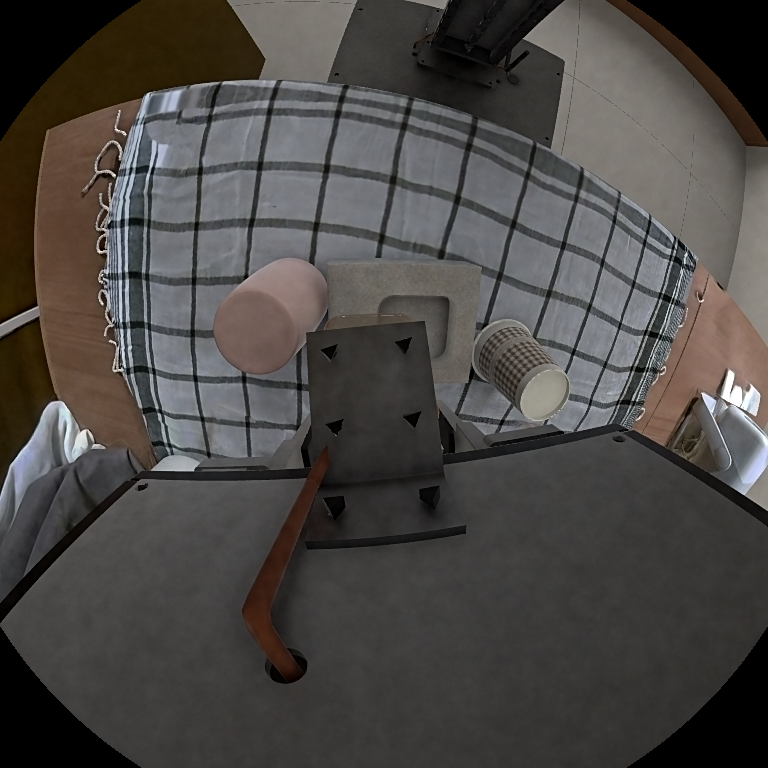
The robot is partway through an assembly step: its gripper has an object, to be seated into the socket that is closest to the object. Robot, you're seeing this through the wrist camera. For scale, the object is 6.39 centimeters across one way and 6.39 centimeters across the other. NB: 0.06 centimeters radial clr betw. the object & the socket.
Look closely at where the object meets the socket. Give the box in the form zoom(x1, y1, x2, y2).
zoom(220, 250, 480, 510)
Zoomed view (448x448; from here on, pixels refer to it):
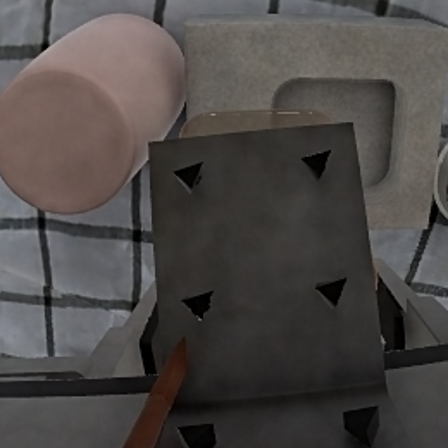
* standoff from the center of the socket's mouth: 35 mm
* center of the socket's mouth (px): [339, 144]
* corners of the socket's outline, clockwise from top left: [271, 77], [410, 80], [397, 205], [270, 207]
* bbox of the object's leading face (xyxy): [176, 107, 338, 247]
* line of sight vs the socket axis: 20.8°
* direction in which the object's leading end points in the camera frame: [-0.08, -0.54, 0.84]
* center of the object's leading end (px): [259, 181]
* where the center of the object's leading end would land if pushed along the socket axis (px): [257, 153]
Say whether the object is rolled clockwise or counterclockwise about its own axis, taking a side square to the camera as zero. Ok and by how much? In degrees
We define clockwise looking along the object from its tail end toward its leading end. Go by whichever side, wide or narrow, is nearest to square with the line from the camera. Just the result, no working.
clockwise, 3.1°
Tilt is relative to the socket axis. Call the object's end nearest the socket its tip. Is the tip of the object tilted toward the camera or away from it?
toward
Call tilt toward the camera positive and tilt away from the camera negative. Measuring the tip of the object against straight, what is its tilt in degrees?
+5.4°
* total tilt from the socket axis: 5.4°
